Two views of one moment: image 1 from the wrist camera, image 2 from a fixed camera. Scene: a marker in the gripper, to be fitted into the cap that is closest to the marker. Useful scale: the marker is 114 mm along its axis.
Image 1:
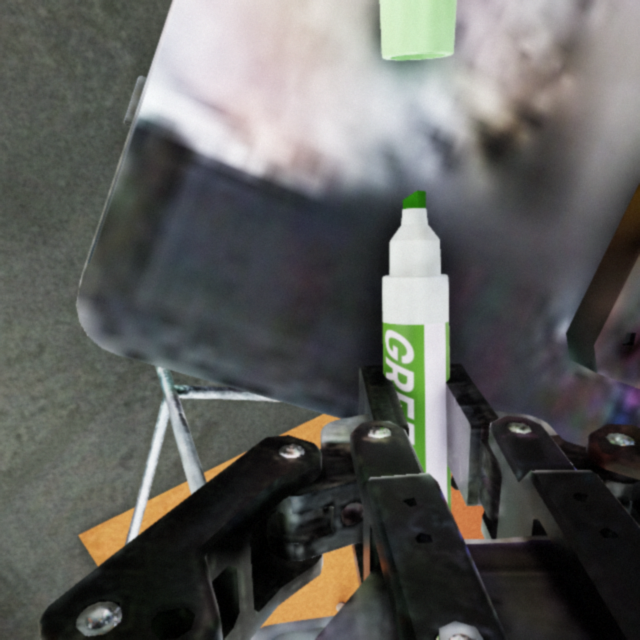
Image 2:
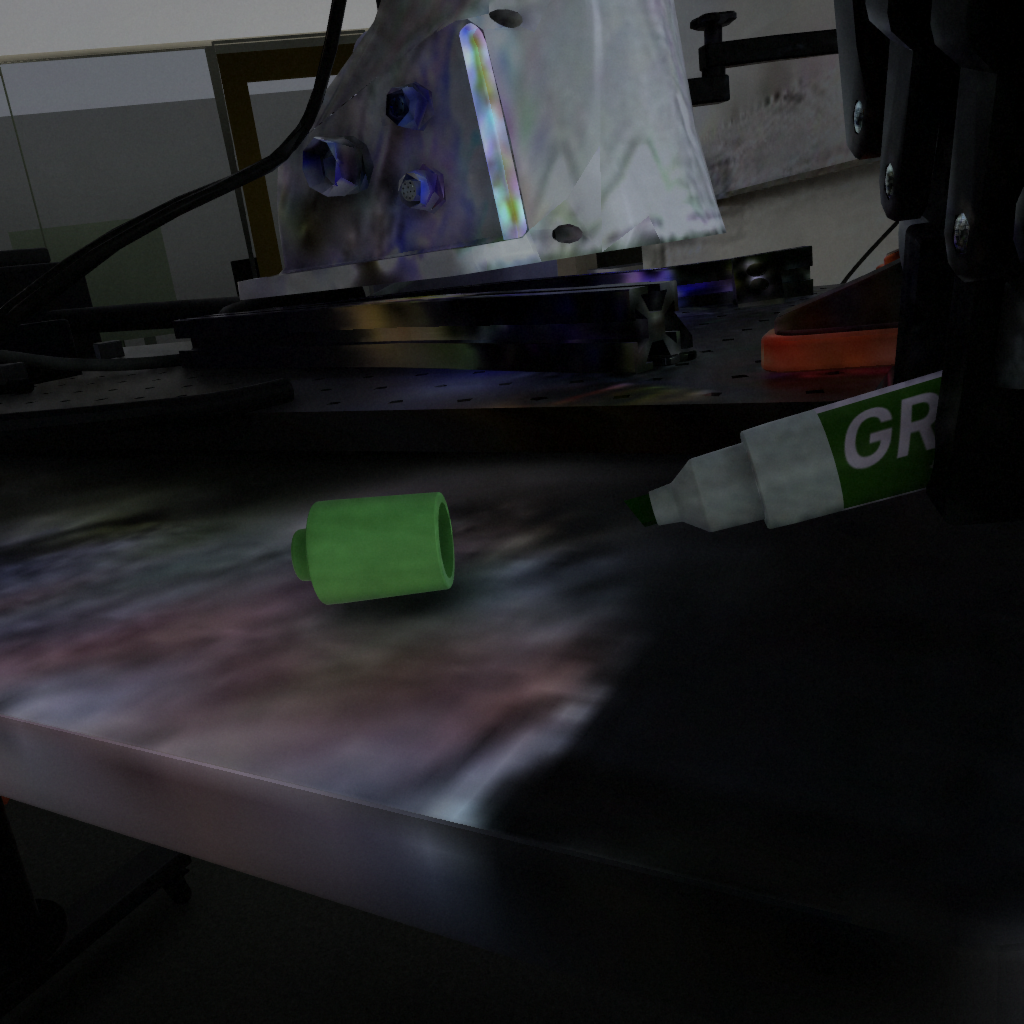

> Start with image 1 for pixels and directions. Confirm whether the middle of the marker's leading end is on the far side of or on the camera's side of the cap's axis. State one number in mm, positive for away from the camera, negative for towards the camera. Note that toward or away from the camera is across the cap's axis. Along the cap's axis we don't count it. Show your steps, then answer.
Image 1: leading end at (416, 191), cap at (417, 56)
Image 2: leading end at (627, 512), cap at (446, 540)
Let g be the gap along the axis, d the offset away from image 1's camera, and s the offset to the right in image 1
s ≈ -0.1 mm
In image 1 it looks 31.7 mm out along the axis: 1.0 g + 0.08 d = 31.7
In image 2 it looks -1.5 mm across the axis (down is positive): 0.71 d - 0.7 s = -1.5
Solving: g = 31.9 mm, d = -2.2 mm
Answer: -2.2
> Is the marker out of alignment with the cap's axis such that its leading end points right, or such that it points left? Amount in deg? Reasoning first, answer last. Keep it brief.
Leading end at (416, 191)
50 mm back along its center line: (418, 383)
If it were straight, that would be at (414, 371)
The difference has a component of 3.6 px right
At about 3.7 px/mm, that's 3.6 / 3.7 = 1.0 mm
Its back end leans asin(1.0 / 50) = 1° that way, so its leading end points left
Answer: left, 1°
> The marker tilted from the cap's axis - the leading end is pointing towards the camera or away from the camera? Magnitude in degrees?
away, 13°
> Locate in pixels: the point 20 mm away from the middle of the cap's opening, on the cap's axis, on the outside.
(416, 142)
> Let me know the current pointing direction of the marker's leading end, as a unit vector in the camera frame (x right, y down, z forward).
[-0.03, -0.99, -0.10]
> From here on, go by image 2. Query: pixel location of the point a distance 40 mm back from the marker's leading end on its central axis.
(867, 445)
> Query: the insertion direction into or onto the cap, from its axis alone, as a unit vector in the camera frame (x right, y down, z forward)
[-0.99, 0.11, 0.09]
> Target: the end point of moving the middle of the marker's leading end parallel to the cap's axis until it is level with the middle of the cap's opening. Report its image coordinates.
(443, 531)
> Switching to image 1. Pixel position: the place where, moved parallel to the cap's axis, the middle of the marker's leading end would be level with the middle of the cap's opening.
(417, 55)
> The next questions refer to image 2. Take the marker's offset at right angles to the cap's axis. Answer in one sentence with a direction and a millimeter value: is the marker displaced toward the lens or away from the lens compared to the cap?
It is displaced 1.6 mm toward the lens.
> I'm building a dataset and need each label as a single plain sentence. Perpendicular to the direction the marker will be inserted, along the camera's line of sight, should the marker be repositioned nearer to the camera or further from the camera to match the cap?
It should be repositioned further from the camera.
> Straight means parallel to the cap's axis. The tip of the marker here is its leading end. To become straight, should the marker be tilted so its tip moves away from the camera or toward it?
It should be tilted so its tip moves toward the camera.
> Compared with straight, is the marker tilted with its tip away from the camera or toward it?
It's tilted with its tip away from the camera.
